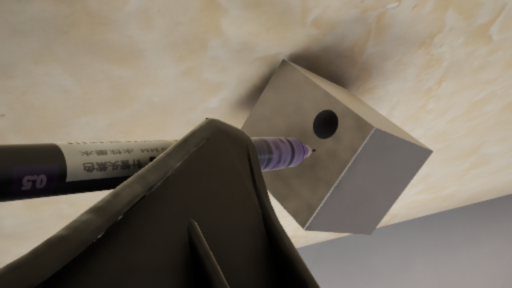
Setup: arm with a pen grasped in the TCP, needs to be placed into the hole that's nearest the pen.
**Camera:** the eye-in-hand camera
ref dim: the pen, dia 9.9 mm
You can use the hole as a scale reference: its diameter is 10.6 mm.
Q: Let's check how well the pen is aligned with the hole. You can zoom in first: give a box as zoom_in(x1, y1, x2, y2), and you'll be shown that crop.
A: zoom_in(230, 100, 350, 220)
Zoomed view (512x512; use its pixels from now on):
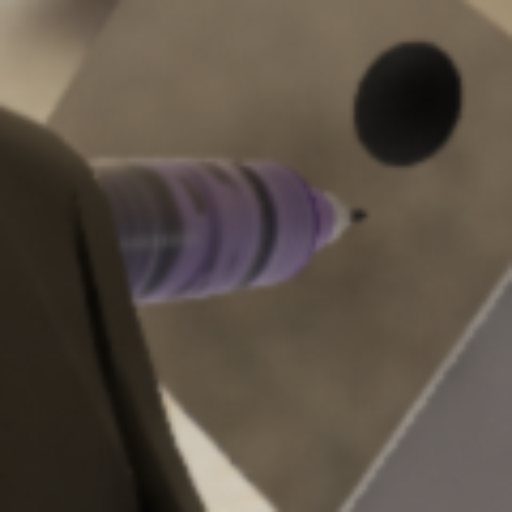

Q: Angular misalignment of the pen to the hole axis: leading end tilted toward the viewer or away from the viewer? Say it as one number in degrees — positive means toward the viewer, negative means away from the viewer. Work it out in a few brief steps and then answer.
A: Leading end at [364, 215]
30 mm back along its center line: [153, 230]
If it were straight, that would be at [120, 145]
The difference has a component of 50.4 px toward the viewer
At about 10.6 px/mm, that's 50.4 / 10.6 = 4.8 mm
Its back end leans asin(4.8 / 30) = 9° that way, so its leading end points away from the viewer
Final answer: -9

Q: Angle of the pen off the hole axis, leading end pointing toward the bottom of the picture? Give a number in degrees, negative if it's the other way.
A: -9
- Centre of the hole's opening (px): [406, 103]
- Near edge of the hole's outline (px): [458, 119]
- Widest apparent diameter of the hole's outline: 129 px
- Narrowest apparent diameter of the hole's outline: 104 px
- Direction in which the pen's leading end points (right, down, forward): [0.59, -0.02, 0.81]
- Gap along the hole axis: 2.3 mm
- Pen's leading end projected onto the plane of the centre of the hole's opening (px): [380, 219]
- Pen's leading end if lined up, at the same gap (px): [391, 98]
